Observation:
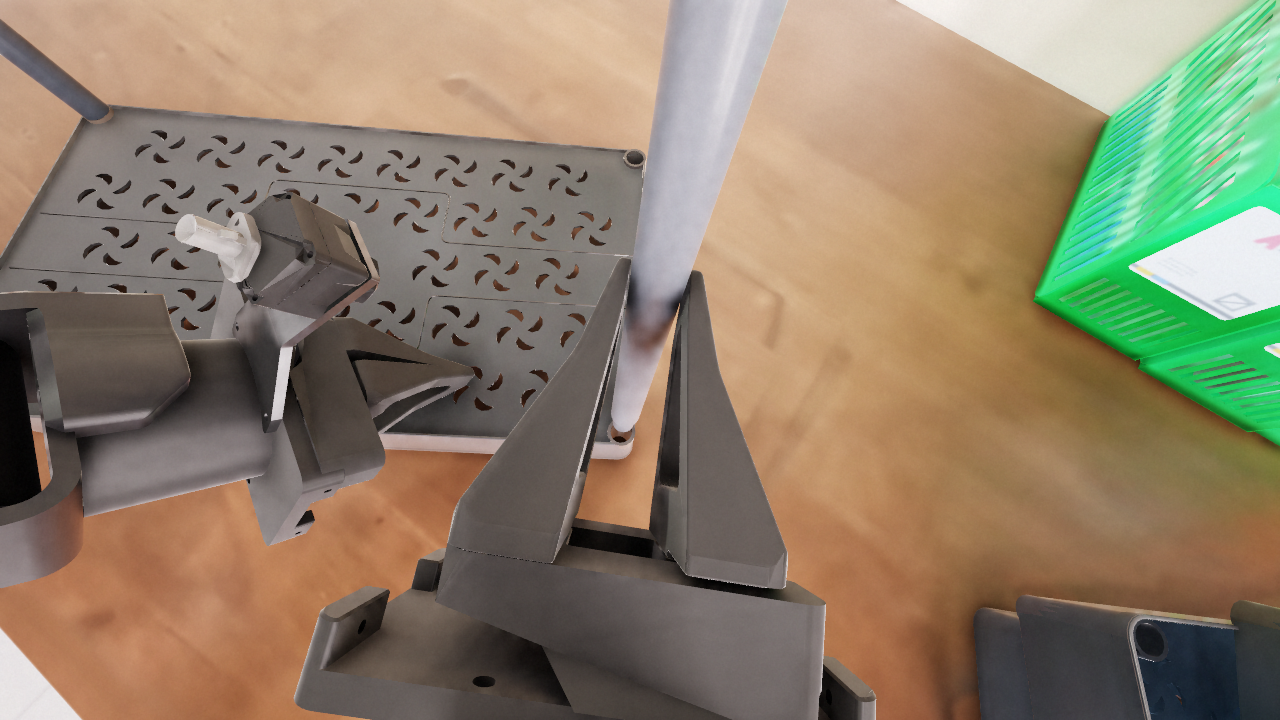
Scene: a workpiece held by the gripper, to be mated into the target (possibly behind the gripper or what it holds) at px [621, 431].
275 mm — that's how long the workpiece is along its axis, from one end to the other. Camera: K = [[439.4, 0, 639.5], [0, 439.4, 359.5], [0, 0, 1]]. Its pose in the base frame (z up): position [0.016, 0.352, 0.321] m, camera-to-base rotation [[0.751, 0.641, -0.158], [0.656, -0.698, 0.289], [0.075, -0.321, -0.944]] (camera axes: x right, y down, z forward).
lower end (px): [623, 421]
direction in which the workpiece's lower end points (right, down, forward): [-0.10, 0.40, 0.91]
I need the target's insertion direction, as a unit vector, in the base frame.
[0.00, 0.00, -1.00]
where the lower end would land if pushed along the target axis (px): [623, 422]
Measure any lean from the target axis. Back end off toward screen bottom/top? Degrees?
Toward screen top, 5°
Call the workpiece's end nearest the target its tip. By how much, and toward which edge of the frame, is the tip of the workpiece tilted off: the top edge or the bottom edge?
5° toward the bottom edge
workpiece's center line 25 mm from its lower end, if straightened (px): [625, 413]
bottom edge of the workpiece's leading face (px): [623, 432]
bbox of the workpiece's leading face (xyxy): [612, 411, 633, 432]
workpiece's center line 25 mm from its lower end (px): [626, 409]
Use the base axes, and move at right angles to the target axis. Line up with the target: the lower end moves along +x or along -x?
+x
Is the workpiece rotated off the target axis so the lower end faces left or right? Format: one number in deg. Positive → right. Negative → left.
-1
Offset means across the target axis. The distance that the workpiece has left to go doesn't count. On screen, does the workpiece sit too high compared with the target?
Yes
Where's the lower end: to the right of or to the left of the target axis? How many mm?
0.9 mm right
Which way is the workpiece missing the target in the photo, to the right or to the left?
It's missing it to the right.
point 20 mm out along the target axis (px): [622, 425]
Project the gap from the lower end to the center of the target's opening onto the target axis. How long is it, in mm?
Hard to tell when looking along the axis: roughly 0 to 8 mm. A side view would settle it.
